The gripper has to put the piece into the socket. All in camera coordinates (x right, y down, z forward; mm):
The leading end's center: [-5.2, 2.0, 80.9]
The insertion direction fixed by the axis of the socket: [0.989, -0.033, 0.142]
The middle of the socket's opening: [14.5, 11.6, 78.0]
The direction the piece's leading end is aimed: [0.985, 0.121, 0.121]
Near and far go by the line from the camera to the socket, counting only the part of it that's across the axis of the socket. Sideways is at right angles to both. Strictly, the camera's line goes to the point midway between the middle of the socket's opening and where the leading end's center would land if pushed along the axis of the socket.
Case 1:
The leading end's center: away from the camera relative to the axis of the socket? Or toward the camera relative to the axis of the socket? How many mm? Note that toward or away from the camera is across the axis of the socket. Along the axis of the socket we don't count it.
Away, 5 mm
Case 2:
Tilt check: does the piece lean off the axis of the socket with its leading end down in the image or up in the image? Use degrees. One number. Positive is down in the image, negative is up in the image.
9
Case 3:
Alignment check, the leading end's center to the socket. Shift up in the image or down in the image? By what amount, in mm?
Down, 11 mm
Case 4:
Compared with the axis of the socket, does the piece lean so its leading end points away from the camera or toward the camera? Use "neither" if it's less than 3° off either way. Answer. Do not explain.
neither
